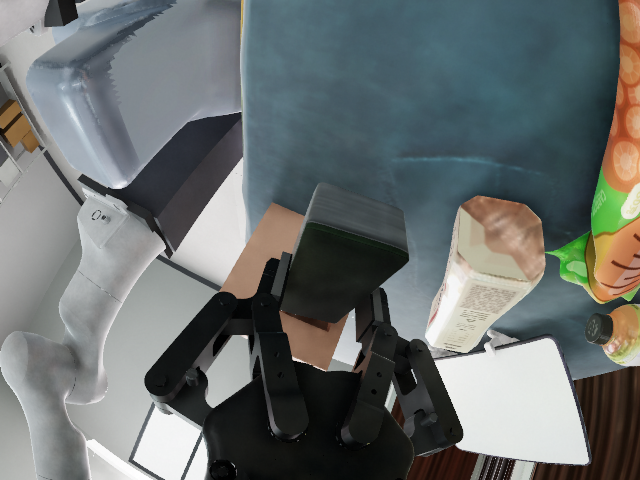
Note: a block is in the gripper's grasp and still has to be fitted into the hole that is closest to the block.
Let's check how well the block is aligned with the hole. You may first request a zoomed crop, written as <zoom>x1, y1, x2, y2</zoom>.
<zoom>220, 210, 390, 380</zoom>
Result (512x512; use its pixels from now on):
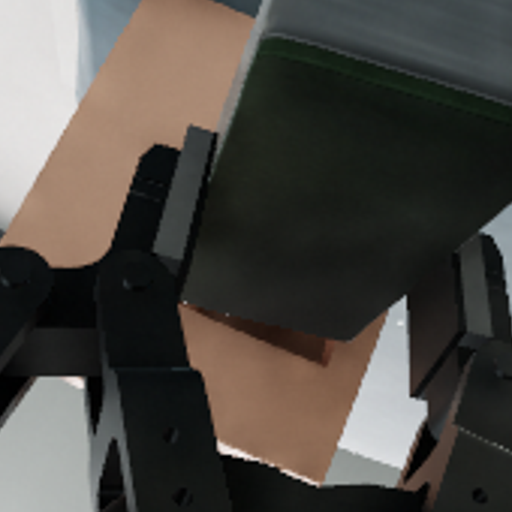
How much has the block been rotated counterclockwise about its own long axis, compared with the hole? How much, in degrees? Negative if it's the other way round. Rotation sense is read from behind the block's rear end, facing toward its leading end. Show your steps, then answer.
Across its leading end, its midline runs from [180, 247] to [353, 295]
Matched to the hole, that would run from [185, 233] to [349, 309]
So it's rolled about 10° counterclockwise
Answer: +10
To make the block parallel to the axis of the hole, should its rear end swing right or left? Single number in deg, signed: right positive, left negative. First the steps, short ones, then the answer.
Leading end at [268, 272]
50 mm back along its center line: [322, 193]
If it were straight, that would be at [311, 210]
The difference has a component of 11.0 px right
At about 4.76 px/mm, that's 11.0 / 4.76 = 2.3 mm
Its rear end leans asin(2.3 / 50) = 3° that way, so its leading end points left
Answer: -3
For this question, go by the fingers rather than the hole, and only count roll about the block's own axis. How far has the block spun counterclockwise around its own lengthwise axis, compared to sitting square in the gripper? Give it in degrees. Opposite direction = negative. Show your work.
Across its leading end, its midline runs from [180, 247] to [353, 295]
Square in the fingers, that would run from [180, 248] to [353, 294]
So it's rolled about 1° clockwise
Answer: -1
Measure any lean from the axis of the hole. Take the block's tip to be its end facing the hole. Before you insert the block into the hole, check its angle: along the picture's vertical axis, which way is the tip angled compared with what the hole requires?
Down
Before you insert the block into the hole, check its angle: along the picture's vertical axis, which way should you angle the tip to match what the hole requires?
Up
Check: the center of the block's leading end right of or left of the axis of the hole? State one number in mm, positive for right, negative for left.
+0.7
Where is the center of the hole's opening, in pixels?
[260, 279]
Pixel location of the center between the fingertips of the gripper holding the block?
[318, 211]
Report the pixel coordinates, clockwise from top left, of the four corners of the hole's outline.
[198, 190], [365, 267], [325, 369], [149, 290]
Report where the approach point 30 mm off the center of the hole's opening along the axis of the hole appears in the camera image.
[282, 247]
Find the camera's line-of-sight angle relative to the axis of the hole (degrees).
17°
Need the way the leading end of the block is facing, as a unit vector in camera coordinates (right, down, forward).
[-0.26, 0.51, 0.82]
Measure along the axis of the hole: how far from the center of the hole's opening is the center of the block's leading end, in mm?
Hard to tell at this size: about 0 to 11 mm. A closer look would help.
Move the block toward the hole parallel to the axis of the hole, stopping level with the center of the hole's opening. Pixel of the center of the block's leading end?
[263, 279]
